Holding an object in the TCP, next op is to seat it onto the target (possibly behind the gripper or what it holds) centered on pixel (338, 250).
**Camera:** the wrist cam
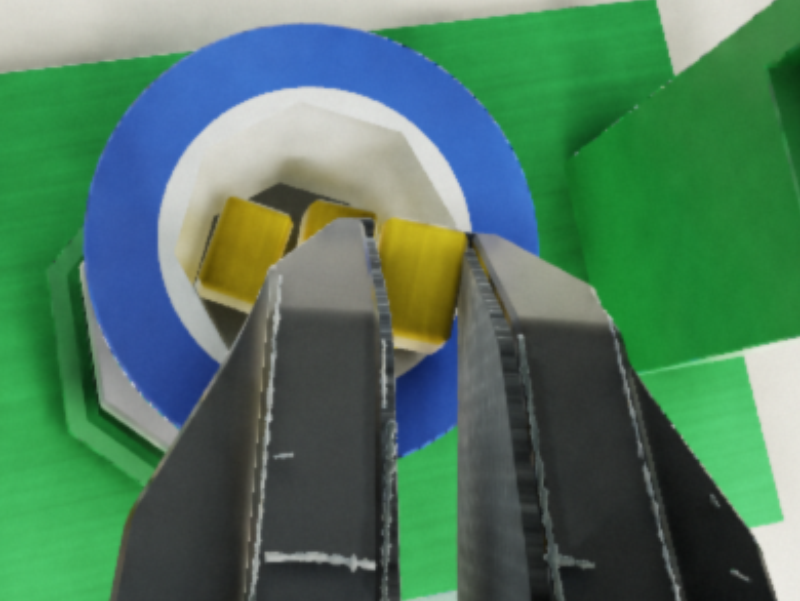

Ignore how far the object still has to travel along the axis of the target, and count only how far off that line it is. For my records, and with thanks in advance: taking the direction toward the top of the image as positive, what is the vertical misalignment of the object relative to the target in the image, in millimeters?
-7.2 mm
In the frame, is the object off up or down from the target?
down
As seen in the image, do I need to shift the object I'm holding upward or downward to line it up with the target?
upward
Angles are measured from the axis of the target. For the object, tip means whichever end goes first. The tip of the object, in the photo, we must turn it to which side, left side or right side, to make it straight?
left
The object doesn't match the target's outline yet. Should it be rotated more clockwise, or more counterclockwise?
It should be rotated more counterclockwise.
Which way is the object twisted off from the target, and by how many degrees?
Clockwise, 2°
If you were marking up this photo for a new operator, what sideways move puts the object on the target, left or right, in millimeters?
Left, 4.4 mm
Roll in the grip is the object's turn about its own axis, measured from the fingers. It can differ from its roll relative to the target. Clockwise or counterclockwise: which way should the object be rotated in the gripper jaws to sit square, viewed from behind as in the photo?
Counterclockwise
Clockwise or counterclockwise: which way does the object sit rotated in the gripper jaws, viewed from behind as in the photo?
Clockwise
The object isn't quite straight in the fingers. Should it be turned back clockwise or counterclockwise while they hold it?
It should be turned back counterclockwise, 9 degrees.
